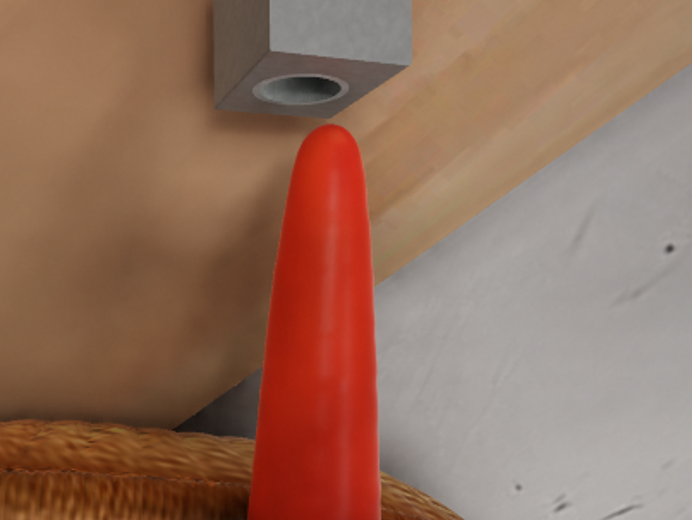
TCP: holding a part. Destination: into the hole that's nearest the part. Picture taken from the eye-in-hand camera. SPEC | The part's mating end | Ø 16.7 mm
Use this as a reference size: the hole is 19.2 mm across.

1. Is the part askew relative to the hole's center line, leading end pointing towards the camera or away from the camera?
towards
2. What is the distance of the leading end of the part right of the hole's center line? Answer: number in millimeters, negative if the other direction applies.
7
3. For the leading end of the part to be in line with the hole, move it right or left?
left
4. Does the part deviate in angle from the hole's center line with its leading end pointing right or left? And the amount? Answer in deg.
1 degree right
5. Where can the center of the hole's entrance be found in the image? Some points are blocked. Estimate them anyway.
x=300, y=90
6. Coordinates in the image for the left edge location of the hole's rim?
x=260, y=92
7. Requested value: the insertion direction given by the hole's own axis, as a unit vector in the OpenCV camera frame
[-0.01, -1.00, 0.00]
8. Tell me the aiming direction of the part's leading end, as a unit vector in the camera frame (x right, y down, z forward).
[-0.01, -0.98, -0.19]
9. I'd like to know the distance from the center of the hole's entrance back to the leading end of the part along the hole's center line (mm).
9
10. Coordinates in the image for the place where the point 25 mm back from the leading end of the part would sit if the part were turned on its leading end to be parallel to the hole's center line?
x=330, y=230
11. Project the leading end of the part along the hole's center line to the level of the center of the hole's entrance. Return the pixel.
x=329, y=87
